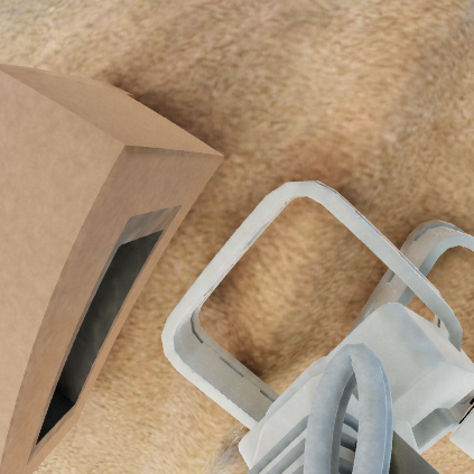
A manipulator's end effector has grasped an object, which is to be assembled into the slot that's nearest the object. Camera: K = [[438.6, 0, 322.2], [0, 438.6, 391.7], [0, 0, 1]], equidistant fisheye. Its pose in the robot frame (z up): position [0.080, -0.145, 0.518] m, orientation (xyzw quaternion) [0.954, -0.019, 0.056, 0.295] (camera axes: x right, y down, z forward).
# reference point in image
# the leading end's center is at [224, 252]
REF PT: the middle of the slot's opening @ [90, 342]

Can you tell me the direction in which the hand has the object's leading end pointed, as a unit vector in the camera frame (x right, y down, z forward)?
[-0.73, -0.62, -0.27]

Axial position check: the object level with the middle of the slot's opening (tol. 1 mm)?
No

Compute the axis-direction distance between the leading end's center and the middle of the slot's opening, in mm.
18.5 mm

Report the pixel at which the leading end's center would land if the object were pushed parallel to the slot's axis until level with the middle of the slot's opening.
[179, 220]

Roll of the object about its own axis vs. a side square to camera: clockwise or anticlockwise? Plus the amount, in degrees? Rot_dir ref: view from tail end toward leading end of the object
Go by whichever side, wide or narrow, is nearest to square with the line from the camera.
Anticlockwise, 18 deg

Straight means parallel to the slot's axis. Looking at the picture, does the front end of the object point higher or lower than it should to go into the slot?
higher

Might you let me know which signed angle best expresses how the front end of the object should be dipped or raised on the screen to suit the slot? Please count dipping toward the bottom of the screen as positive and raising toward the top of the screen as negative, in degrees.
+5°

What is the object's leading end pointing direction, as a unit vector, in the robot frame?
[-0.71, 0.67, -0.21]

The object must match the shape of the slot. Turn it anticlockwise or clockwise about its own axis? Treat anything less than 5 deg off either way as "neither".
neither

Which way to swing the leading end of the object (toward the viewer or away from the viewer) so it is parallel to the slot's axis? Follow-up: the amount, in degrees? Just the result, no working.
Away, 1 deg

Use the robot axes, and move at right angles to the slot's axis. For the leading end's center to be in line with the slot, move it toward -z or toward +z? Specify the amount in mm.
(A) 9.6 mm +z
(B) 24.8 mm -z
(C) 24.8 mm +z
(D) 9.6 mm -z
C

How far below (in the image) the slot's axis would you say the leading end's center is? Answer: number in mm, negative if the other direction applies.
-48.0

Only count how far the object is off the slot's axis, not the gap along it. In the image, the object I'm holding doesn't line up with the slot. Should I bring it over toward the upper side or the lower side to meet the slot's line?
lower

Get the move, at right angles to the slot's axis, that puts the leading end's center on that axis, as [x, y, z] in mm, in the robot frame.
[-29.4, -29.2, 24.8]

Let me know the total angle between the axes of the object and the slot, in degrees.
5 deg
